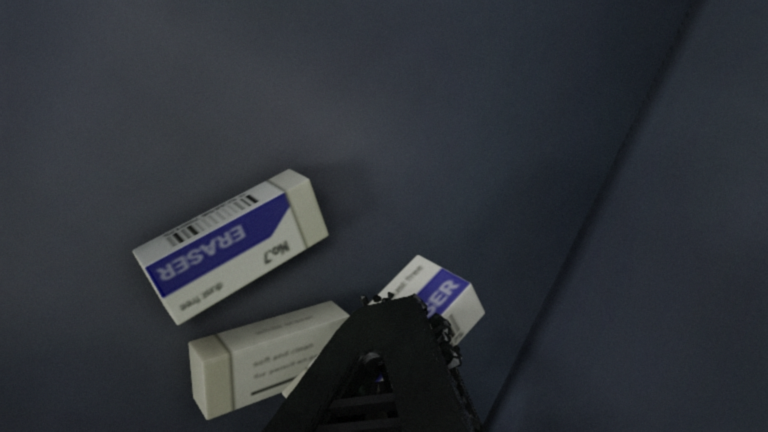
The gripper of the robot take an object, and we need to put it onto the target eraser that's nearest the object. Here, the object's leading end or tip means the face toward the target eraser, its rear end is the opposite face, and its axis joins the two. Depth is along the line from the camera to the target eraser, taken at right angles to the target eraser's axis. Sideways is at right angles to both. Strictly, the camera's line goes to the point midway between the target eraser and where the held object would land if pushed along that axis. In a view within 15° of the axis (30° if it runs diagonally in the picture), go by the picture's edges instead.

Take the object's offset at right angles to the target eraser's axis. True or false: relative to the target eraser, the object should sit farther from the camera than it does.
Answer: False
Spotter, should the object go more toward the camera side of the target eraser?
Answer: Yes
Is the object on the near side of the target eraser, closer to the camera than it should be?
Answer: No
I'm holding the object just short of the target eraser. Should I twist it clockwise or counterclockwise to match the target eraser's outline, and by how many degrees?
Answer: Clockwise, 13 degrees.
